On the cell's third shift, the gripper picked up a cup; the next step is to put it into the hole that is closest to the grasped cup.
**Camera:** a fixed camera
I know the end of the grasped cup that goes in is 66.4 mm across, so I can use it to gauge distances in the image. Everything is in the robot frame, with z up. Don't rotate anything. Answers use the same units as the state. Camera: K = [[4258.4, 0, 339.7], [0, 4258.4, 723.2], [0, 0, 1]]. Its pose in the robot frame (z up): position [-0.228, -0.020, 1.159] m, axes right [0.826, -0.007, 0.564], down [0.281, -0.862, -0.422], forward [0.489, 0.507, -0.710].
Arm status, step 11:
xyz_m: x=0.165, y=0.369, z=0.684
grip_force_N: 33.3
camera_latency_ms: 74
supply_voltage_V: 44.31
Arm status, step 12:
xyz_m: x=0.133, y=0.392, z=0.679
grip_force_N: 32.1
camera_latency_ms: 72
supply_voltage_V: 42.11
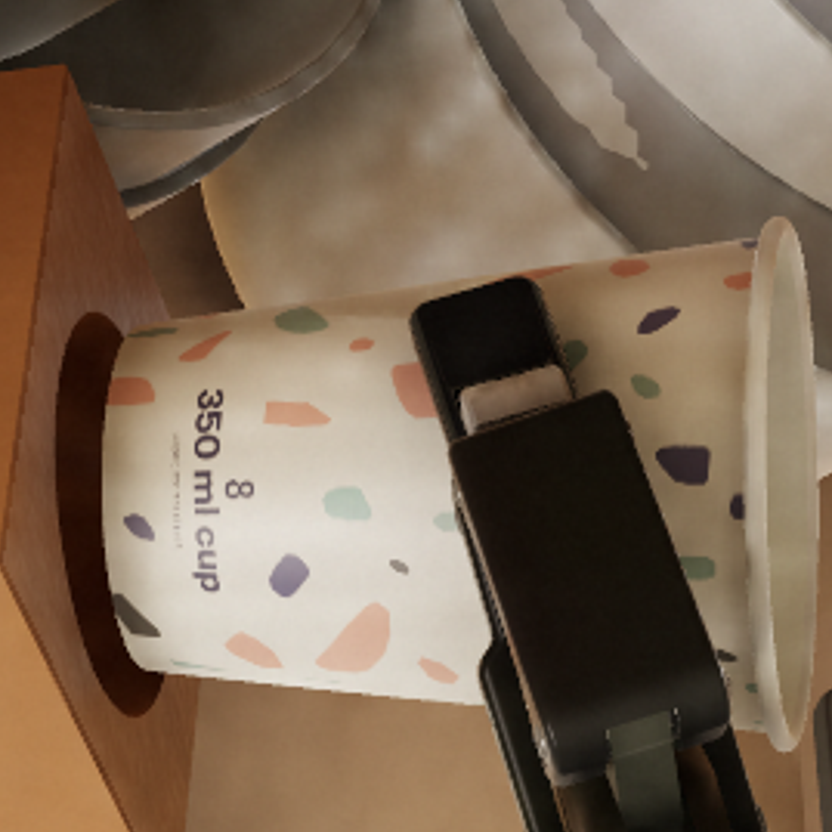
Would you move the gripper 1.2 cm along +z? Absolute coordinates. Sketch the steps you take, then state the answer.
Now at x=0.133, y=0.392, z=0.679
Move by x=0.000, y=0.000, z=0.012
x: 0.133 + 0.000 = 0.133
y: 0.392 + 0.000 = 0.392
z: 0.679 + 0.012 = 0.691
Answer: x=0.133, y=0.392, z=0.691

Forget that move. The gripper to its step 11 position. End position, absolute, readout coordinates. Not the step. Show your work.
Now at x=0.133, y=0.392, z=0.679
Move by x=0.032, y=-0.023, z=0.005
x: 0.133 + 0.032 = 0.165
y: 0.392 - 0.023 = 0.369
z: 0.679 + 0.005 = 0.684
Answer: x=0.165, y=0.369, z=0.684
